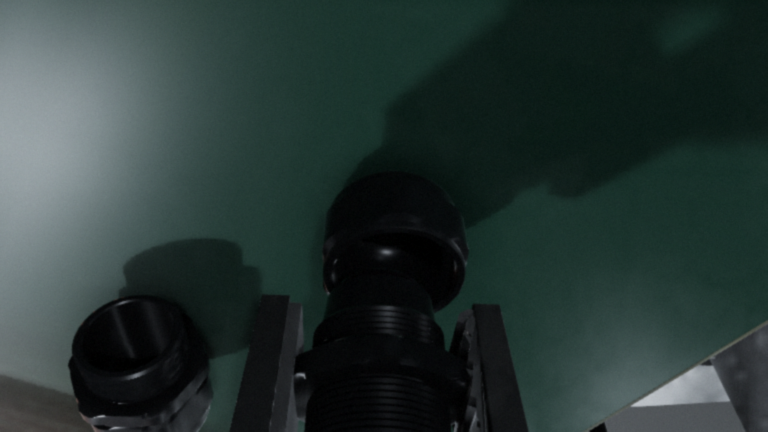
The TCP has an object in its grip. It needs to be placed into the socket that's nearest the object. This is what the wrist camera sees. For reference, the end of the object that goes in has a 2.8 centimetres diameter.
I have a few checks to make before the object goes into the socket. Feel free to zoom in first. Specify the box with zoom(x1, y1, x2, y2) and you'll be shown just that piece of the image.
zoom(250, 132, 550, 432)
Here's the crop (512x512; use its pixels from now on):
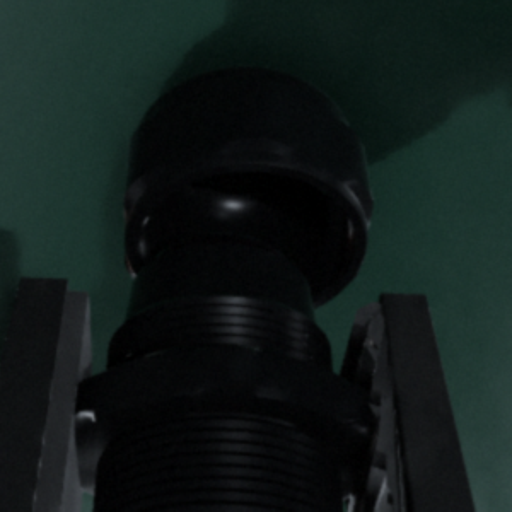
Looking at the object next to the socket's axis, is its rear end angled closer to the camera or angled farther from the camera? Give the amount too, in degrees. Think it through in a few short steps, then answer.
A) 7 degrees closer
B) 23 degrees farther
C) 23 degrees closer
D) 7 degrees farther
If it were straight, the object would be seen about 49° from end-on
It's seen about 56° from end-on
Its rear end leans 56 - 49 = 7° farther from the camera, so its leading end points closer to the camera
Answer: D
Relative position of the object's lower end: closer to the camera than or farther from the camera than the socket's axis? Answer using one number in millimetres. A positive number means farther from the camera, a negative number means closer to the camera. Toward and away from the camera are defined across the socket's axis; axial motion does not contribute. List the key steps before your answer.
Leading end at [220, 270], socket at [246, 250]
Gap along the axis ≈ 2.7 mm
Pushed straight in, it lands at [220, 257]
Its miss has a component of 6.3 px farther from the camera
Scale that way ≈ 4.29 px/mm
Offset = 6.3 / 4.29 = 1.5 mm
Answer: 1.5
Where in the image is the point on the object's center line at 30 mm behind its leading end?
[218, 455]
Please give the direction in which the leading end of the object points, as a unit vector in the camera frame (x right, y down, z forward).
[0.00, -0.75, 0.66]
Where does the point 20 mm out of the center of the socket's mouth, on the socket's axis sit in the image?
[250, 356]
